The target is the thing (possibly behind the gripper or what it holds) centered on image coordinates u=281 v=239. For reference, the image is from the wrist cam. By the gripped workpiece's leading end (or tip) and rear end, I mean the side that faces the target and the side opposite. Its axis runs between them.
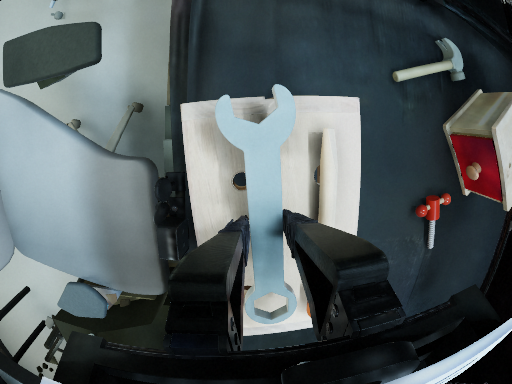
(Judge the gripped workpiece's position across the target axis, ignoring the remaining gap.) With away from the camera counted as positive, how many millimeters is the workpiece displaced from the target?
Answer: -26.1 mm
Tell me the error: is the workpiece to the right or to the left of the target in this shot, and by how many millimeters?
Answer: To the left, 5.3 millimeters
